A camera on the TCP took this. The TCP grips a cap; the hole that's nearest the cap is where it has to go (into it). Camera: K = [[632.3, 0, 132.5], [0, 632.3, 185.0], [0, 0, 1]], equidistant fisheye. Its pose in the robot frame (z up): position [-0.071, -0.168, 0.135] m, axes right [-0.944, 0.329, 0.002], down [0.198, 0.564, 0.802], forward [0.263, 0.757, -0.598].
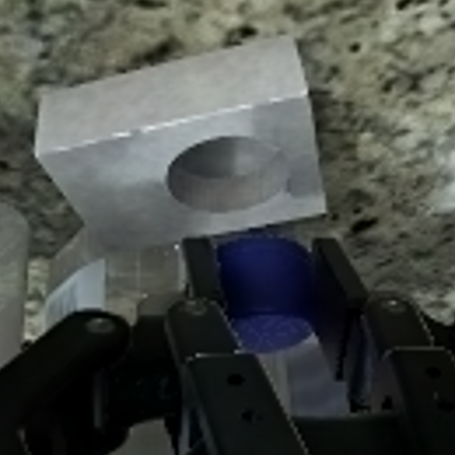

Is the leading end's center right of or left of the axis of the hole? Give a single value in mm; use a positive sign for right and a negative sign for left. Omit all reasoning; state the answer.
5.0
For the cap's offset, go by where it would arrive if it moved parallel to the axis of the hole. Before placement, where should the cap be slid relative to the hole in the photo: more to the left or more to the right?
It should be slid more to the left.
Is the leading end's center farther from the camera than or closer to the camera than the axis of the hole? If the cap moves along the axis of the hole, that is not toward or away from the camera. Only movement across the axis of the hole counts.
Farther
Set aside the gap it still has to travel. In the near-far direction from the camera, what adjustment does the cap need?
Move it nearer the camera.
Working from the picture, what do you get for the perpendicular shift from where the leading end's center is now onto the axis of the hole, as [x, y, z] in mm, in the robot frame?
[4.4, -4.4, 0.0]
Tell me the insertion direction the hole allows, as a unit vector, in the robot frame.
[0.00, 0.00, -1.00]
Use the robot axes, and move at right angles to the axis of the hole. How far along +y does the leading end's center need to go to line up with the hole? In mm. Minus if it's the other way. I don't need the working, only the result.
-4.4
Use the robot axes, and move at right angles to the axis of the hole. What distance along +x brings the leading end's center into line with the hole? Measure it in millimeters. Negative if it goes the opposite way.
4.4
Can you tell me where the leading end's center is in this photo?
(256, 262)
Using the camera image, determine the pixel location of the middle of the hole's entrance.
(228, 177)
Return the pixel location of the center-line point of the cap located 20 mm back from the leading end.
(261, 329)
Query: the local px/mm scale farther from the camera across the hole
2.1
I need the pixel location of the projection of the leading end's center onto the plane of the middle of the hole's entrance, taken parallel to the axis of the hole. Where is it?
(245, 182)
